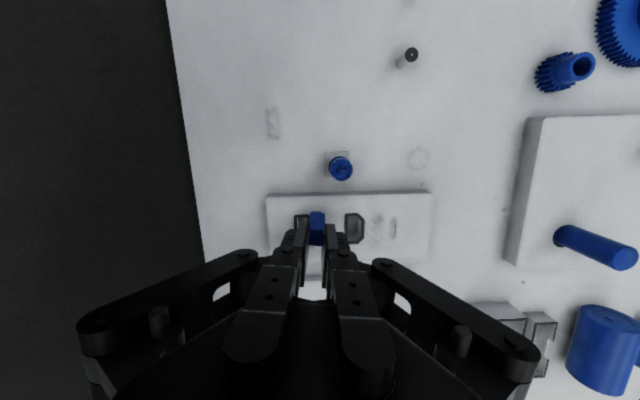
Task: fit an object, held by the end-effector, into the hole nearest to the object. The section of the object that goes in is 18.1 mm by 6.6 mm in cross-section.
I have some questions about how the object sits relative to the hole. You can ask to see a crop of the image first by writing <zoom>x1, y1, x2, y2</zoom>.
<zoom>280, 190, 380, 290</zoom>
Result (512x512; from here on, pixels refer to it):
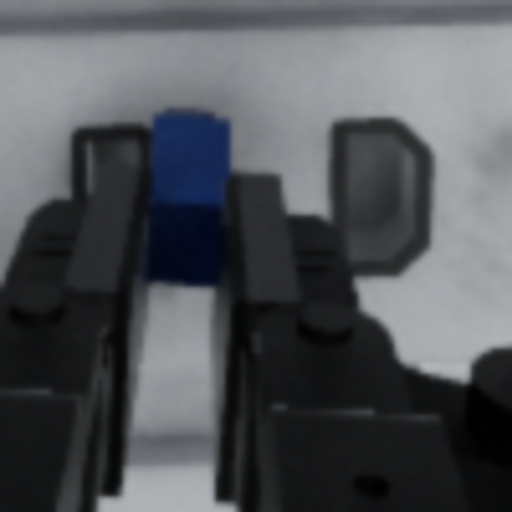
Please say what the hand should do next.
Tilt the object's tail end 2.5° to the far side, pivoting on its leading end. Turn it 6.0° counterclockwise, as seen from its tail end. Shift the object 9 mm left and 8 mm to the far side. Then push it straight in.
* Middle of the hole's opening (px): [115, 207]
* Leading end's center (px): [184, 173]
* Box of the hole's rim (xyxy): [85, 139, 145, 274]
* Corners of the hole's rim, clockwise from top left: [85, 141], [140, 139], [145, 272], [91, 274]
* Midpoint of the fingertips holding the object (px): [183, 266]
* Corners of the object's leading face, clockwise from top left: [165, 106], [214, 110], [204, 239], [155, 235]
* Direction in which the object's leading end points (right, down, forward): [-0.02, -0.20, 0.98]
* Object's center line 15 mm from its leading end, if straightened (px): [185, 215]
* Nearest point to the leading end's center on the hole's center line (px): [113, 224]
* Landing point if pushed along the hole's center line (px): [184, 158]
